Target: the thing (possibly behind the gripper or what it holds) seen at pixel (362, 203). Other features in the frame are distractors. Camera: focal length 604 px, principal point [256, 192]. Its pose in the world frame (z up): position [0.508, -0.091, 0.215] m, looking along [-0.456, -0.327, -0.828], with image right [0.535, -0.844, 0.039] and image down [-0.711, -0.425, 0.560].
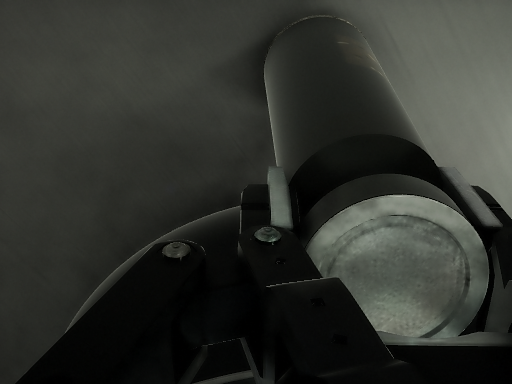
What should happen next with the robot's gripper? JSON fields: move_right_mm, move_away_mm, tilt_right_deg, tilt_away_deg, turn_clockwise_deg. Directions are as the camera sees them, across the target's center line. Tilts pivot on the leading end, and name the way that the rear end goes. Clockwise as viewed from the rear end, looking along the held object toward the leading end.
{"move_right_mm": -0.2, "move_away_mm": -2.1, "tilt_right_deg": -2, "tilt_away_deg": 13, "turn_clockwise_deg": 0}
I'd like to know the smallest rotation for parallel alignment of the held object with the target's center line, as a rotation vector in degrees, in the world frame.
[9, -9, 0]
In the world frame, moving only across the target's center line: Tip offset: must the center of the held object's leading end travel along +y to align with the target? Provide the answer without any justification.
Yes
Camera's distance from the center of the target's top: 15.6 cm
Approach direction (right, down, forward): [-0.04, -0.56, 0.83]
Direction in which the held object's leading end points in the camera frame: [0.01, -0.37, 0.93]
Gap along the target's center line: 18.6 mm
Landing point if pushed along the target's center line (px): [365, 209]
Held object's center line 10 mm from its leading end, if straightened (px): [390, 286]
